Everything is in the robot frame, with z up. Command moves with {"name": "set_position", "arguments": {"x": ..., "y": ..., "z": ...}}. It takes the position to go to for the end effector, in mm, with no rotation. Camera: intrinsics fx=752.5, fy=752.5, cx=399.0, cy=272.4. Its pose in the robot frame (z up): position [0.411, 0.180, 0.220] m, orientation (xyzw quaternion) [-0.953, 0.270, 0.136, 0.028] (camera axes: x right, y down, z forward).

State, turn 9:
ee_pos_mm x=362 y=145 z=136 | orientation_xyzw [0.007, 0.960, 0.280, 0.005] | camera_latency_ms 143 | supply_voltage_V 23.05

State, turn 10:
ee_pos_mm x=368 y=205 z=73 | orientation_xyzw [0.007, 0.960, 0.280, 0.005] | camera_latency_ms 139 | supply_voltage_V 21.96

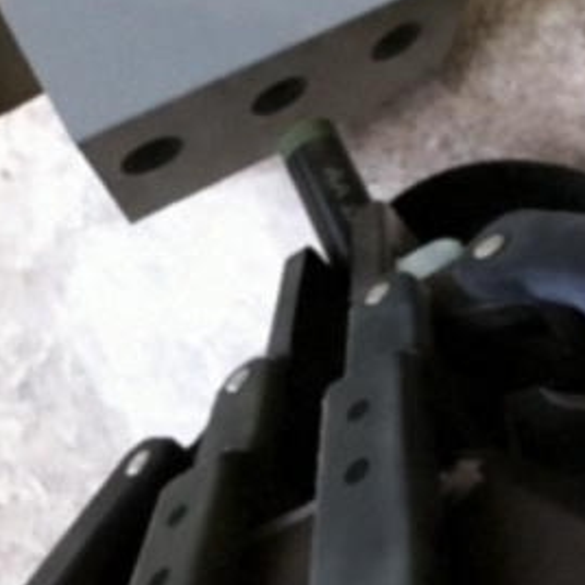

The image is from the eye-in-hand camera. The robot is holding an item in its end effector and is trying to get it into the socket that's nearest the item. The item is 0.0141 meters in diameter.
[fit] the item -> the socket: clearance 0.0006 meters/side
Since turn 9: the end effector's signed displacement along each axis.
x=6 y=60 z=-63
